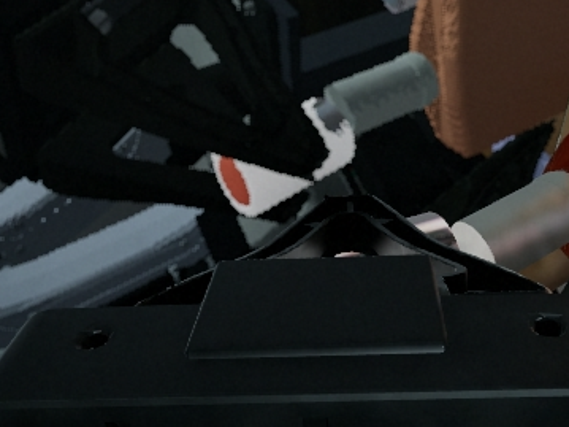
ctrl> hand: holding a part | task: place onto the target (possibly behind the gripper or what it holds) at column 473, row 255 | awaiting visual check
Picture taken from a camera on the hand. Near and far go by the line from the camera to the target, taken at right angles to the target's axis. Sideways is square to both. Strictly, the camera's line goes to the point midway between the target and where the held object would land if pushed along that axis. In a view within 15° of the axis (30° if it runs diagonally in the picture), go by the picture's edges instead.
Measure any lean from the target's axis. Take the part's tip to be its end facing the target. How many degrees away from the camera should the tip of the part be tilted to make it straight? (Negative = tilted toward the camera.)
2.2°

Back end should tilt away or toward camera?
toward

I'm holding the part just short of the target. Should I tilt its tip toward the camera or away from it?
Away from the camera.

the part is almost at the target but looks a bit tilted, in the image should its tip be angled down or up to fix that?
its tip should be angled up.

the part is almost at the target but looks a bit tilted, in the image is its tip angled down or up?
its tip is angled down.

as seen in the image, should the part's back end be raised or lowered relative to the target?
it should be lowered.

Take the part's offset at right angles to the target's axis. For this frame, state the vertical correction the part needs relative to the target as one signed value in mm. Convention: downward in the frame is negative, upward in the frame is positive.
-3.5 mm

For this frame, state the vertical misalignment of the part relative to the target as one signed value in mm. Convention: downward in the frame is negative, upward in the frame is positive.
+3.5 mm

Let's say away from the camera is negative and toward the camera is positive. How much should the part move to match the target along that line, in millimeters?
+3.9 mm

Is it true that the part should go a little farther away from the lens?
No
